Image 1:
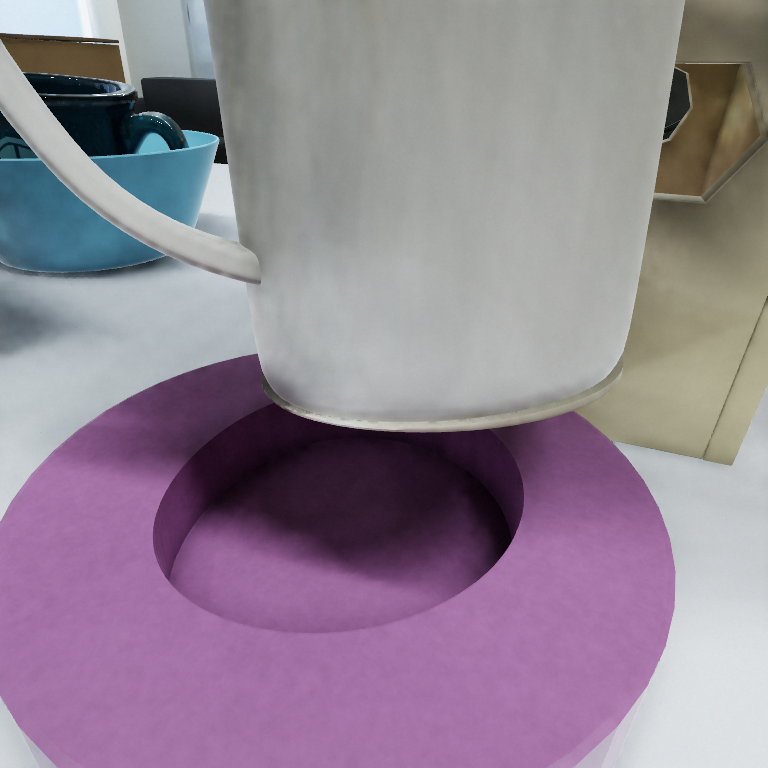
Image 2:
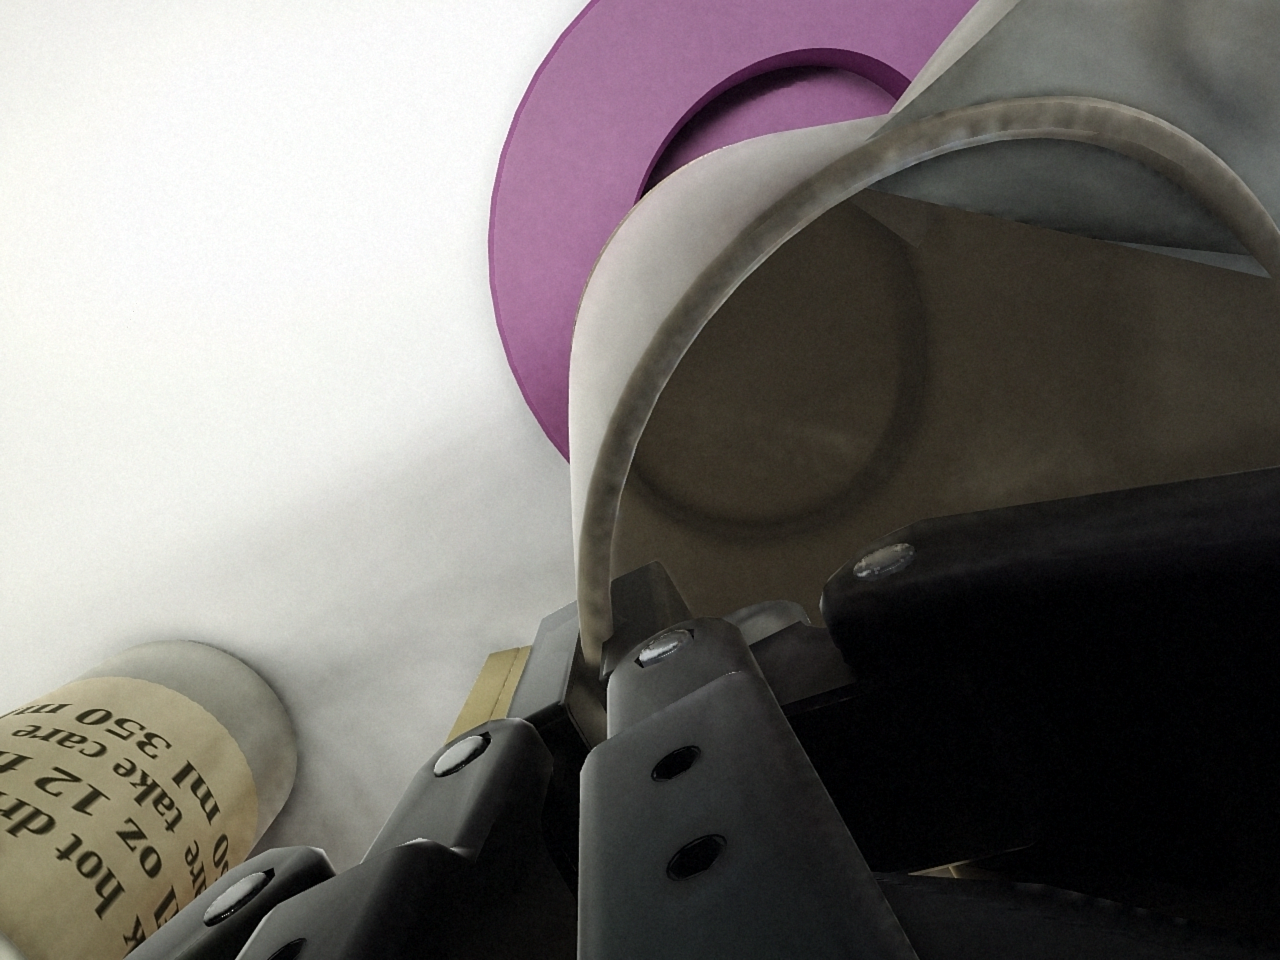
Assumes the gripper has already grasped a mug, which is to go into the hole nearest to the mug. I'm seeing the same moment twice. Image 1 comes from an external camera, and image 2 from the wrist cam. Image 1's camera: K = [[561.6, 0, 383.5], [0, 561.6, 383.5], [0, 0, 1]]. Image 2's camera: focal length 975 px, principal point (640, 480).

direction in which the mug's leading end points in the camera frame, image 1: [0.02, 0.94, 0.33]

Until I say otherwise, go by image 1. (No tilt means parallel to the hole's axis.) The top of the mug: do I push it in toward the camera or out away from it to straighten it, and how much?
In toward the camera, 10 degrees

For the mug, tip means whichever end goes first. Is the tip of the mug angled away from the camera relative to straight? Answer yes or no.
no
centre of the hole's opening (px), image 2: (809, 258)
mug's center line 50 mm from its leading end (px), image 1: (437, 119)
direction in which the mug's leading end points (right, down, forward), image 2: [-0.11, -0.32, 0.94]

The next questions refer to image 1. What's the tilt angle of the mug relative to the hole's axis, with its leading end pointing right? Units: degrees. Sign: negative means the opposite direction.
+3

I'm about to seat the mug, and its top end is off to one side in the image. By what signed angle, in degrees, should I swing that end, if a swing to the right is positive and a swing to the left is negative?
3°

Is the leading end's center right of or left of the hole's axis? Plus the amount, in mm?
right, 20.8 mm
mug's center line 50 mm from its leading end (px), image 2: (837, 424)
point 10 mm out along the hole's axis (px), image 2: (816, 257)
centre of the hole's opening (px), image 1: (341, 475)
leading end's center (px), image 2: (763, 357)
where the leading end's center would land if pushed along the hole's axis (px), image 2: (753, 347)
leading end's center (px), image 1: (435, 359)
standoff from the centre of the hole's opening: 26.3 mm

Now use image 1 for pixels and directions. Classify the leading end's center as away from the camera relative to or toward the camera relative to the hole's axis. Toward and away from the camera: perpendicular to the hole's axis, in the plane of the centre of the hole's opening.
away

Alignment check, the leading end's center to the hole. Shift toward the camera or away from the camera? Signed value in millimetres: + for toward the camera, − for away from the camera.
+10.3
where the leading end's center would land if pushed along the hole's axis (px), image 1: (428, 453)

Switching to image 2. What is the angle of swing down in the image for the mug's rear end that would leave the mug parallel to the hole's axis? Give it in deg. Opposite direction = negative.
-7

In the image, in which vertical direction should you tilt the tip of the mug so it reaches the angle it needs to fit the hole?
Down

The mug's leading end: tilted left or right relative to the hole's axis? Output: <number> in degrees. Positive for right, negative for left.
-8

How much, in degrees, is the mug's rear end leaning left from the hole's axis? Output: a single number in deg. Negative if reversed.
-8
